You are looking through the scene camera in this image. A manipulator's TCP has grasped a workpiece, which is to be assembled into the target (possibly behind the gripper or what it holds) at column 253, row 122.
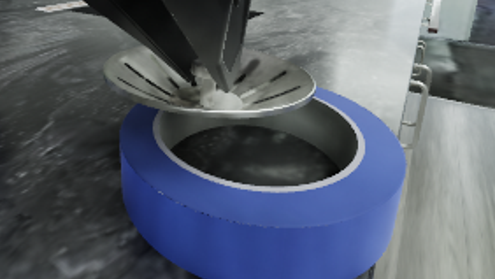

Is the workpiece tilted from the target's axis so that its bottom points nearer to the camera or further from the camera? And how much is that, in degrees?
3 degrees nearer

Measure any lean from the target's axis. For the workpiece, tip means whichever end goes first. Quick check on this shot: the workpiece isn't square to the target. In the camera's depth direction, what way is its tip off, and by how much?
Toward the camera, 3°

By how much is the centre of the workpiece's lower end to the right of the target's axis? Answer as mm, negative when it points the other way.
-20.0

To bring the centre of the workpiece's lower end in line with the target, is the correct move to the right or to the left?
right

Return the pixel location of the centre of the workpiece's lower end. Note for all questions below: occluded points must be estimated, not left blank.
(205, 104)

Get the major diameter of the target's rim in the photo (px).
200

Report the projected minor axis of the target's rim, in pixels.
100

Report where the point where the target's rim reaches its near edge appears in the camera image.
(260, 186)

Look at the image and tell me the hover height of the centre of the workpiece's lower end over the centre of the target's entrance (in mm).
5.0

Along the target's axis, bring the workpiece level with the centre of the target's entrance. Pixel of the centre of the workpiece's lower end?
(205, 115)

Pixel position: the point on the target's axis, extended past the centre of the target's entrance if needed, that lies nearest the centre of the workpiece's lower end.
(254, 111)
